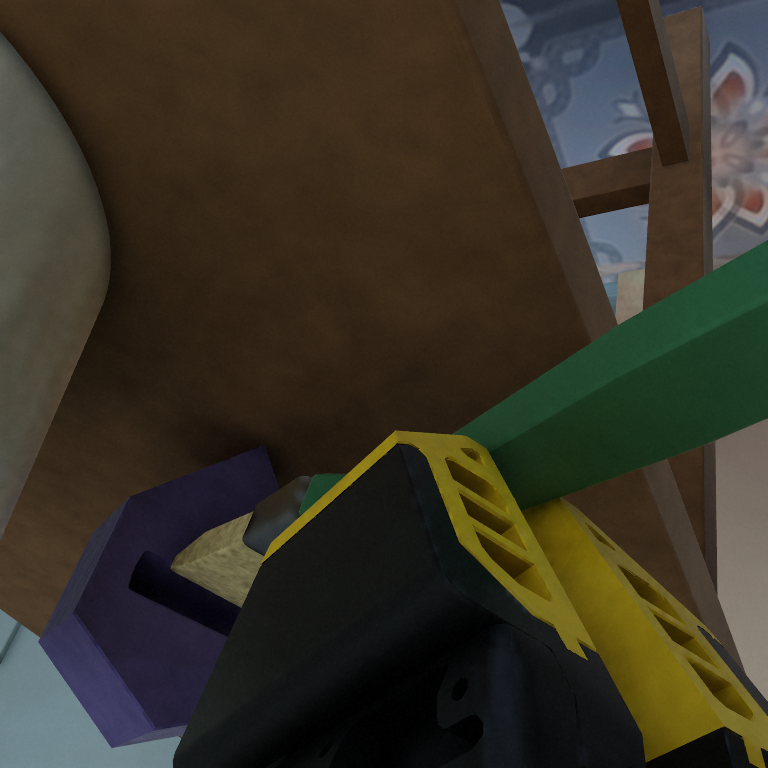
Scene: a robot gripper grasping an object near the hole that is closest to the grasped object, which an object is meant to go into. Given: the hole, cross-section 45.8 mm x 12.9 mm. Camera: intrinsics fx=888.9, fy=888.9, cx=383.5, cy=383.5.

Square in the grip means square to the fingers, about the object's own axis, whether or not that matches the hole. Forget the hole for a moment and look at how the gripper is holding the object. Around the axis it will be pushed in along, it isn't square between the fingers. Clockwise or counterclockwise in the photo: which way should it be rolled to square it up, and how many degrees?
counterclockwise, 2 degrees

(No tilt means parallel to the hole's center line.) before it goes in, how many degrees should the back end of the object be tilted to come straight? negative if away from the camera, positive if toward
-3°

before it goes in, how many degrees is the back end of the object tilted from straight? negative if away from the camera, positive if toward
+3°

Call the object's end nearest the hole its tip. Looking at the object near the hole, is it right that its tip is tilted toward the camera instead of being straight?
No

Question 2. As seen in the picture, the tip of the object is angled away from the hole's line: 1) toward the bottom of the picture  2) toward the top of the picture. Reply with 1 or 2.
2

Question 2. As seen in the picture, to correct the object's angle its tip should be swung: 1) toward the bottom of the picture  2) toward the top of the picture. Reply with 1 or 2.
1

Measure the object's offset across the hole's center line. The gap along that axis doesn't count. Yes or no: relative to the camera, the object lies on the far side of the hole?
Yes

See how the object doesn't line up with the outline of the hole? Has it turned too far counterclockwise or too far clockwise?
clockwise

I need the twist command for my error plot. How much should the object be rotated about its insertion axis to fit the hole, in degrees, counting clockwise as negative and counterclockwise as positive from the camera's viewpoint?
2°

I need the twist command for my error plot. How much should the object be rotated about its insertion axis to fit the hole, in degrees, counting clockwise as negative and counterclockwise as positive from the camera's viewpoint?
2°
